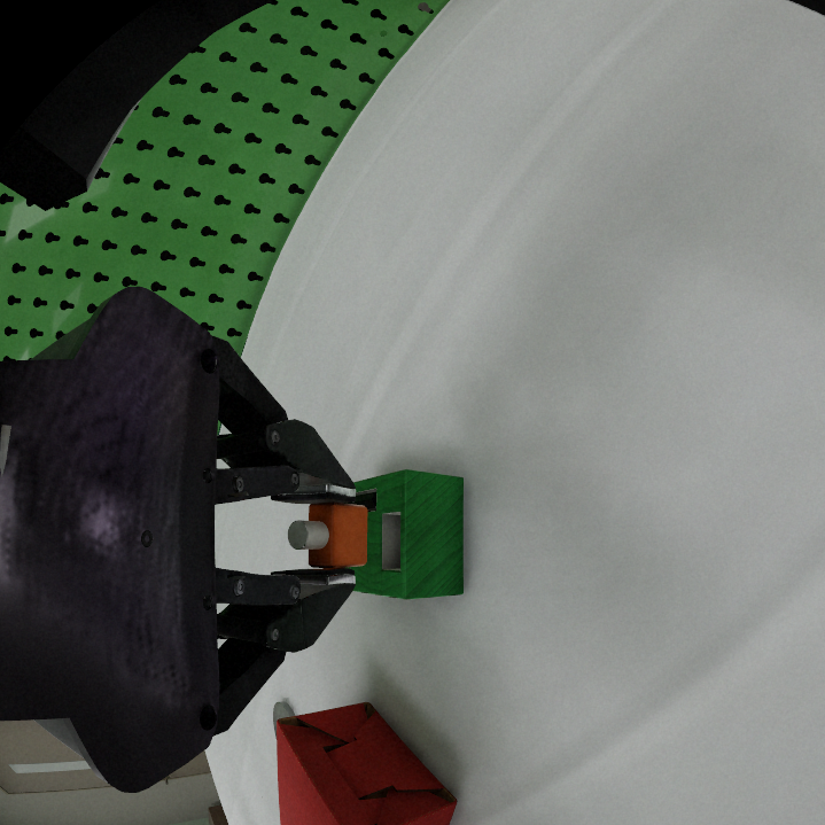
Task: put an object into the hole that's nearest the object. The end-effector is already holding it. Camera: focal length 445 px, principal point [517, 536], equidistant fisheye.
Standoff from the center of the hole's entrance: 21.9 mm
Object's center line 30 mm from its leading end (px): [308, 535]
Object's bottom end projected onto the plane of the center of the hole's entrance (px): [399, 536]

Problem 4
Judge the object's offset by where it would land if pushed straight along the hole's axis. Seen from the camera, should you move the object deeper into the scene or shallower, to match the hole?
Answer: Deeper

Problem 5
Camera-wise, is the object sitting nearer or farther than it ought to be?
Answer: nearer
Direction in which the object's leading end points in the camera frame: [0.24, 0.00, 0.97]
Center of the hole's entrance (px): [389, 541]

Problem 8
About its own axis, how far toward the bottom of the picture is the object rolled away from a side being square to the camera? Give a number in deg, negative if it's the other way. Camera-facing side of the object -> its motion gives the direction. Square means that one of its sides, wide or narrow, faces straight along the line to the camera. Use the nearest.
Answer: 0.1
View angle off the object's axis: 34.9 deg

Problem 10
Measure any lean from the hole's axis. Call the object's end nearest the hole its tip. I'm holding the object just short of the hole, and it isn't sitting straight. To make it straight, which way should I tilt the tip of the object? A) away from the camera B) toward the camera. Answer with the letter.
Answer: B
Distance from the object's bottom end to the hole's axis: 8.3 mm
